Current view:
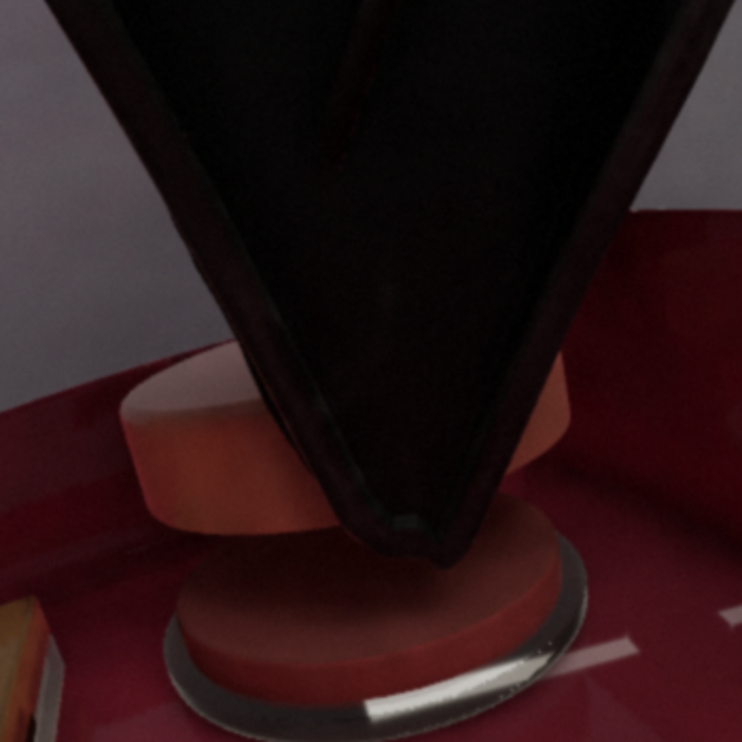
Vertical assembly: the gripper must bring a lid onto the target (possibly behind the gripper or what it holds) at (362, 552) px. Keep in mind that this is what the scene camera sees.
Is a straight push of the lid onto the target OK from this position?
No. Move the lid 2 mm to the left and 10 mm nearer to the camera. Then guide it straight on.

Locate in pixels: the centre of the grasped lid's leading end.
(354, 440)

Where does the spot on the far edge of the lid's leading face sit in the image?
(342, 394)

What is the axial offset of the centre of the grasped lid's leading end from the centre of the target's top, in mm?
12 mm

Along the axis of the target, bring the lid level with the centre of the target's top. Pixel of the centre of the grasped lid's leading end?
(371, 521)
